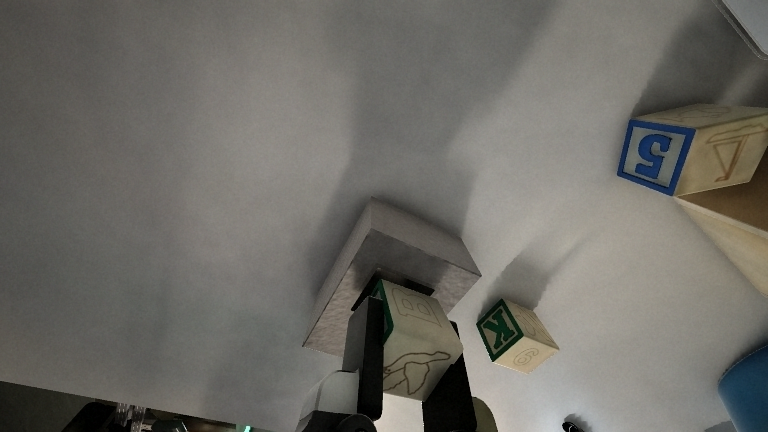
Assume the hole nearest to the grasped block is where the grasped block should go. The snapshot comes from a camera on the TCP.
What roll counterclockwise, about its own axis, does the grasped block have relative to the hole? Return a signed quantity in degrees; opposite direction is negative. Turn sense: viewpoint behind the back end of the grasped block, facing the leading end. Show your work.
Across its leading end, its midline runs from [365, 303] to [421, 321]
Matched to the hole, that would run from [365, 303] to [421, 320]
So it's rolled about 1° clockwise
Final answer: -1
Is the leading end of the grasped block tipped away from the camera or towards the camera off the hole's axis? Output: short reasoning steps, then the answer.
Leading end at [394, 312]
20 mm back along its center line: [404, 347]
If it were straight, that would be at [398, 352]
The difference has a component of 3.8 px towards the camera
At about 1.58 px/mm, that's 3.8 / 1.58 = 2.4 mm
Its back end leans asin(2.4 / 20) = 7° that way, so its leading end points away from the camera
Final answer: away
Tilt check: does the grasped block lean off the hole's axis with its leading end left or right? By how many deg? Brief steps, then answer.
Leading end at [394, 312]
20 mm back along its center line: [404, 347]
If it were straight, that would be at [398, 352]
The difference has a component of 6.8 px right
At about 2.51 px/mm, that's 6.8 / 2.51 = 2.7 mm
Its back end leans asin(2.7 / 20) = 8° that way, so its leading end points left
Final answer: left, 8 deg
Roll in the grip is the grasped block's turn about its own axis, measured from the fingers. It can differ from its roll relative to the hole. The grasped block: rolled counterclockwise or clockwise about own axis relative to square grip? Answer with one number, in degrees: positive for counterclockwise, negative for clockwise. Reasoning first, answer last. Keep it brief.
Across its leading end, its midline runs from [365, 303] to [421, 321]
Square in the fingers, that would run from [364, 303] to [421, 320]
So it's rolled about 2° clockwise
Final answer: -2
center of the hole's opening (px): [392, 300]
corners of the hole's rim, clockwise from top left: [377, 267], [435, 289], [404, 328], [350, 310]
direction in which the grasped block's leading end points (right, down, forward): [-0.16, -0.34, 0.93]
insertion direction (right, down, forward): [-0.04, -0.47, 0.88]
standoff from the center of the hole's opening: 7.4 mm
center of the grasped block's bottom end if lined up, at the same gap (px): [393, 312]
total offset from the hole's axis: 0.7 mm
